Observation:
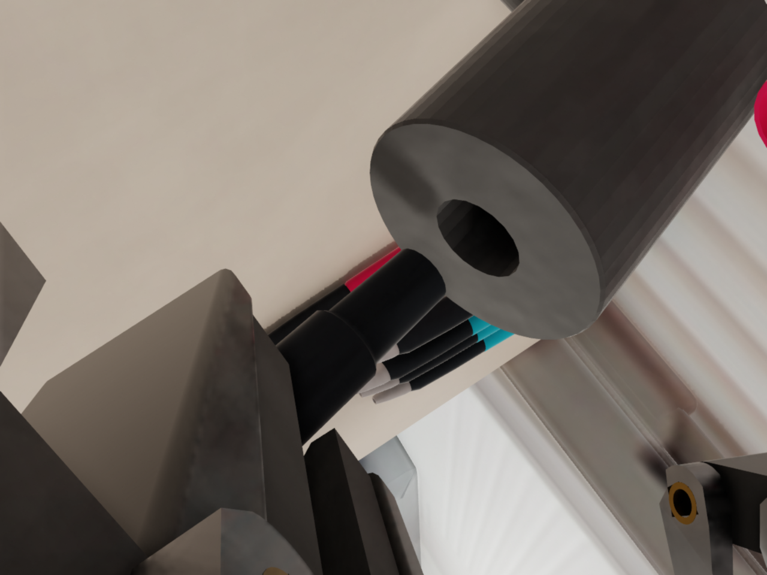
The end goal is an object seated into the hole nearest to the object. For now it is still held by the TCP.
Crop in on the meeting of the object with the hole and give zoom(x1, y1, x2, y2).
zoom(260, 100, 630, 470)
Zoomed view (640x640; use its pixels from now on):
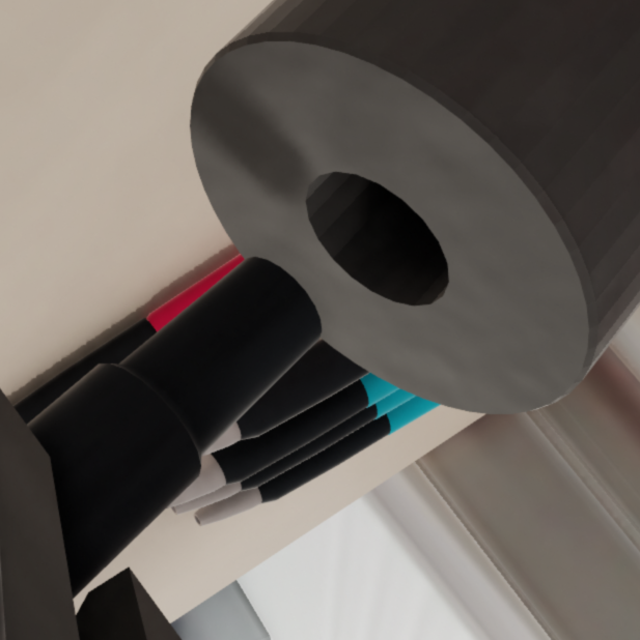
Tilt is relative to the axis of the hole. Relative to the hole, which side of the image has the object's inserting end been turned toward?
Right
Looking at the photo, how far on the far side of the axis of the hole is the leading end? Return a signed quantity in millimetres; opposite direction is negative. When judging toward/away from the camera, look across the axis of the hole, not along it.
2
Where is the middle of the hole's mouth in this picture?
(375, 240)
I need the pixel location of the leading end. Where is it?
(279, 301)
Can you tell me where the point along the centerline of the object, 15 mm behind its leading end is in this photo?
(135, 431)
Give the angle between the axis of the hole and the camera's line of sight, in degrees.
58
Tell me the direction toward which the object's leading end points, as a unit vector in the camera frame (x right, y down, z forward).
[0.68, -0.60, 0.43]
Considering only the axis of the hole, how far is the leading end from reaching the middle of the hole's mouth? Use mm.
8 mm
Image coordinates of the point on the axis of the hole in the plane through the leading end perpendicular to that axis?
(310, 312)
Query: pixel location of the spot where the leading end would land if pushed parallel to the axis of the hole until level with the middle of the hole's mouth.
(345, 230)
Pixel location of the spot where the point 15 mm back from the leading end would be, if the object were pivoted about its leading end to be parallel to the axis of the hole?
(147, 444)
